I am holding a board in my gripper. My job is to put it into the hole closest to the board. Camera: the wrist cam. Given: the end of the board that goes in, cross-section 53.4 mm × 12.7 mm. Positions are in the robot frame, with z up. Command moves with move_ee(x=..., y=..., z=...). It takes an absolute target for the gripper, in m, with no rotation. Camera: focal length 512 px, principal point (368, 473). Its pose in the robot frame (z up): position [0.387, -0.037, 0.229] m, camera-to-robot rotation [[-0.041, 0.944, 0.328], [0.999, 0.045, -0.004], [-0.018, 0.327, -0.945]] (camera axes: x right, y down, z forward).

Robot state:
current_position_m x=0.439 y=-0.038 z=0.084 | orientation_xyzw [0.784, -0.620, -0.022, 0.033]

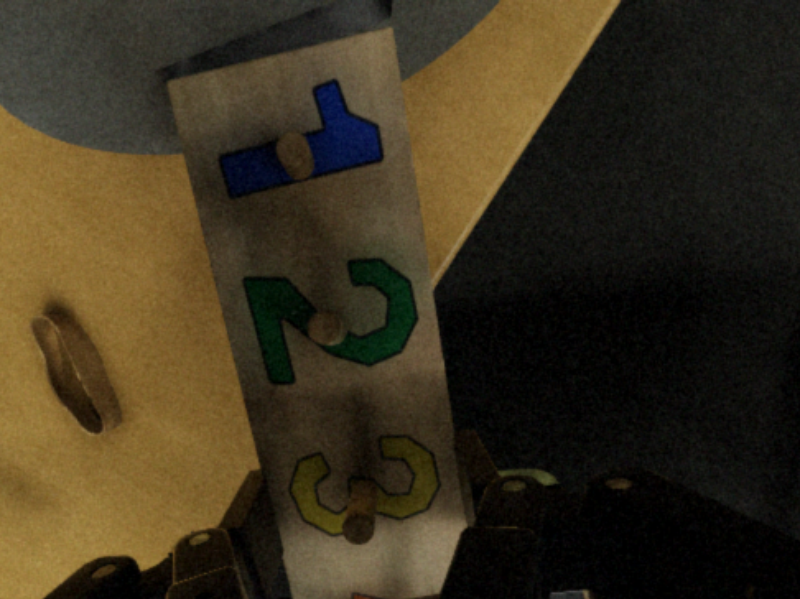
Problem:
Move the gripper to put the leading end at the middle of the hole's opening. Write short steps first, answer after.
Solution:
Now at x=0.439 y=-0.038 z=0.084
Move by x=-0.005 y=-0.002 z=-0.002
x: 0.439 - 0.005 = 0.434
y: -0.038 - 0.002 = -0.040
z: 0.084 - 0.002 = 0.082
Answer: move_ee(x=0.434, y=-0.040, z=0.082)
